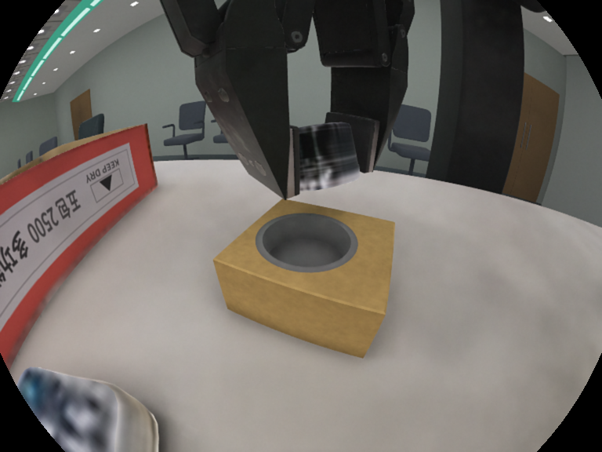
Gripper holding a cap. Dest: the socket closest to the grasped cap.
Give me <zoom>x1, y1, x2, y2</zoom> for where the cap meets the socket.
<zoom>190, 110, 400, 320</zoom>
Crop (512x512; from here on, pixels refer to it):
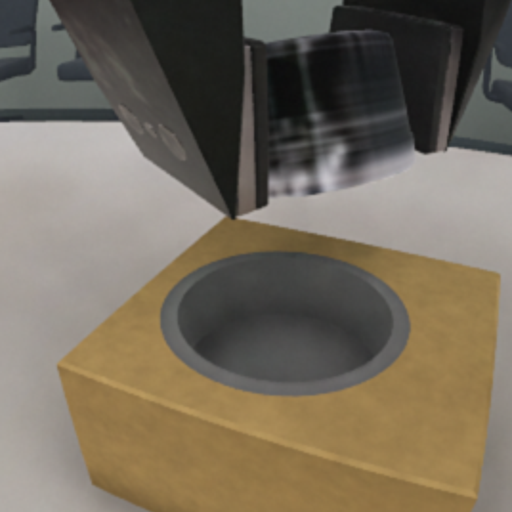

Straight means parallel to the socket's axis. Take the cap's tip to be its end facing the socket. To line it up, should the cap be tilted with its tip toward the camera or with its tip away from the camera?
Tilt it 11° with its tip away from the camera.

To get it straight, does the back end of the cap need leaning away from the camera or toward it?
Toward the camera

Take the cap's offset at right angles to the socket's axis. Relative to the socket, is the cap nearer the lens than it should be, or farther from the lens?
Farther

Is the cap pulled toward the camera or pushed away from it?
pushed

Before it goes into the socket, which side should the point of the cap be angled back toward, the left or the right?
It should be angled back toward the left.

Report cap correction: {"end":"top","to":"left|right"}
{"end":"top","to":"right"}
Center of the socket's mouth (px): [285, 310]
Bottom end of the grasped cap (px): [313, 175]
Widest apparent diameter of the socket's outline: 215 px
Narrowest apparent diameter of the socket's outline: 124 px
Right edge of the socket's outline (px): [392, 315]
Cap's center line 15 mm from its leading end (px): [297, 79]
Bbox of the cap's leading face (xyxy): [214, 155, 415, 201]
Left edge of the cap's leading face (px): [214, 192]
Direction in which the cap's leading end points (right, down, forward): [0.18, 0.93, 0.33]
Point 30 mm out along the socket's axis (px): [293, 115]
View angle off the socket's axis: 56 degrees
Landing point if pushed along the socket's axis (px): [307, 274]
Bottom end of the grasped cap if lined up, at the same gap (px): [289, 201]
